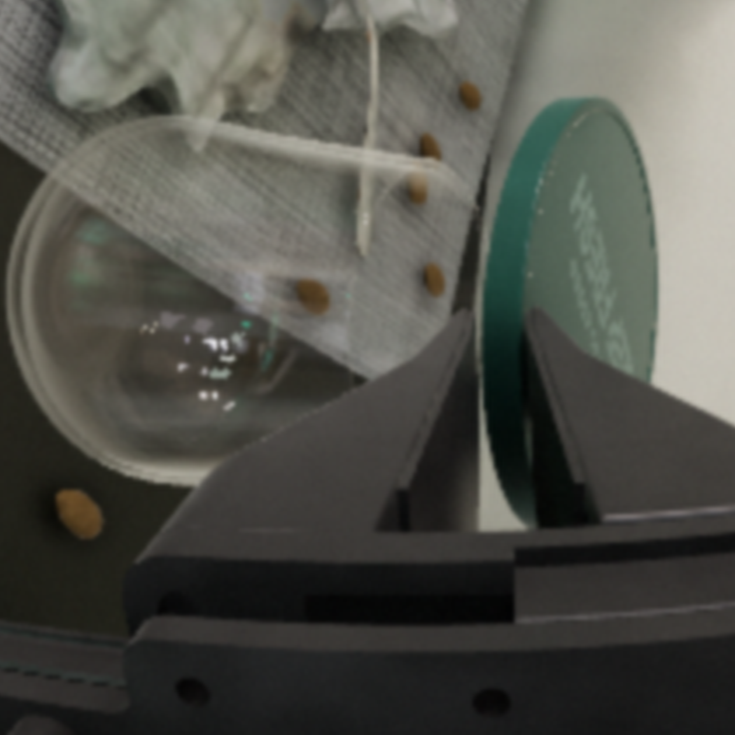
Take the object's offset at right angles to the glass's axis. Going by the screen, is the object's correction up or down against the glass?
The correction is down on the screen.
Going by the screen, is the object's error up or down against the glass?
The error is up on the screen.
